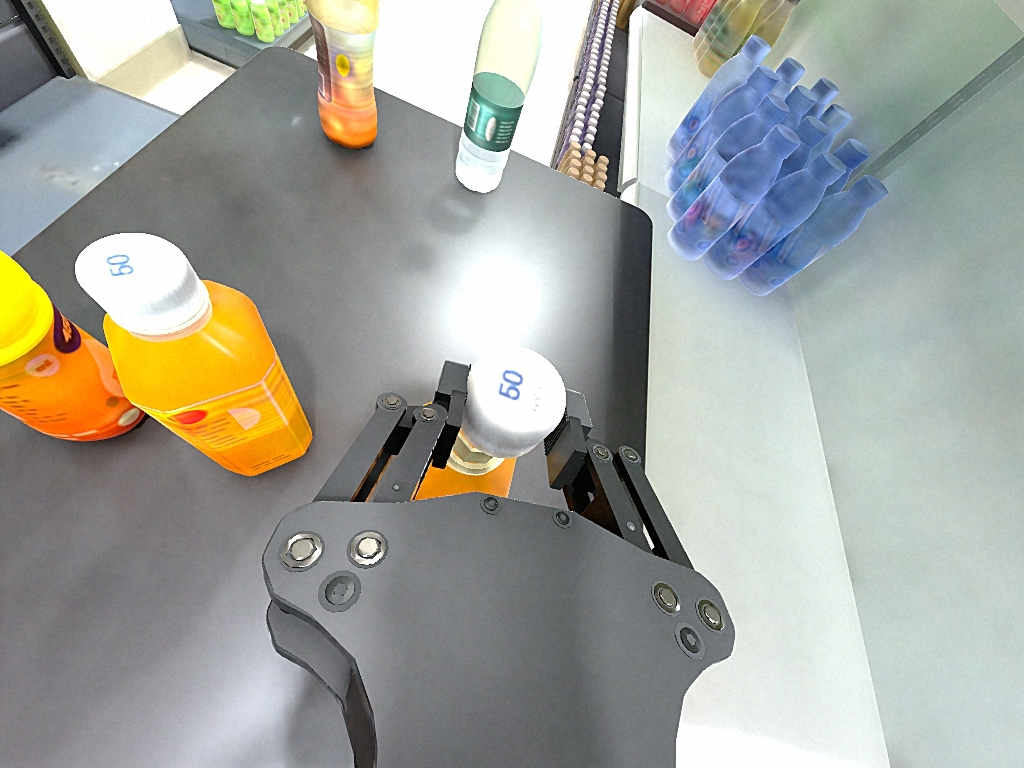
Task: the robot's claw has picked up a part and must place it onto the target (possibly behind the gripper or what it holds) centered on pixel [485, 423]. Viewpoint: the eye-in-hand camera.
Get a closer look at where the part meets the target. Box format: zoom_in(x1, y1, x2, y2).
zoom_in(400, 330, 560, 490)
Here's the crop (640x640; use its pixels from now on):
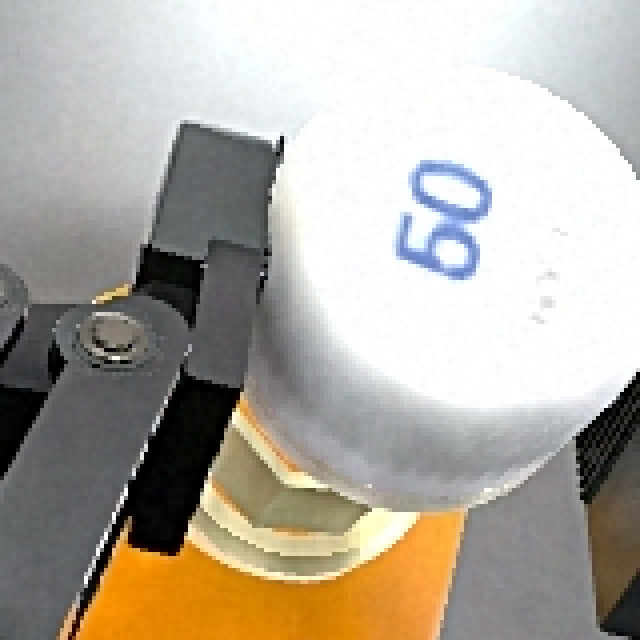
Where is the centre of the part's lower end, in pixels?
(408, 334)
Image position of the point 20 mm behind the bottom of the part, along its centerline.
(479, 236)
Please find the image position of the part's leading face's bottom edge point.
(407, 514)
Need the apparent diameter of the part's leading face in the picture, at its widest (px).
369 px
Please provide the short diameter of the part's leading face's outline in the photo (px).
327 px
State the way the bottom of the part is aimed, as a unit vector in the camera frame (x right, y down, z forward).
[-0.30, 0.44, 0.85]
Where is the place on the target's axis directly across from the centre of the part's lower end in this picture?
(414, 277)
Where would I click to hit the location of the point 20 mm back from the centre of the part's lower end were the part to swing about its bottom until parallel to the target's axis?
(482, 242)
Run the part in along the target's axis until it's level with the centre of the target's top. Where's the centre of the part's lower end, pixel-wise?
(335, 424)
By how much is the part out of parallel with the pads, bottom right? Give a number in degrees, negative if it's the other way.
0.0
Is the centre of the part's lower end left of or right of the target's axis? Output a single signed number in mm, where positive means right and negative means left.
-0.5
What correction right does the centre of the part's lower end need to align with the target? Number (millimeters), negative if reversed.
0.5
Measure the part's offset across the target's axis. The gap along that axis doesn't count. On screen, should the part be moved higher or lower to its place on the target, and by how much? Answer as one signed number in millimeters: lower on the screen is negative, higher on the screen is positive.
+5.5 mm
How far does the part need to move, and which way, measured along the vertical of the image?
5.5 mm toward the top
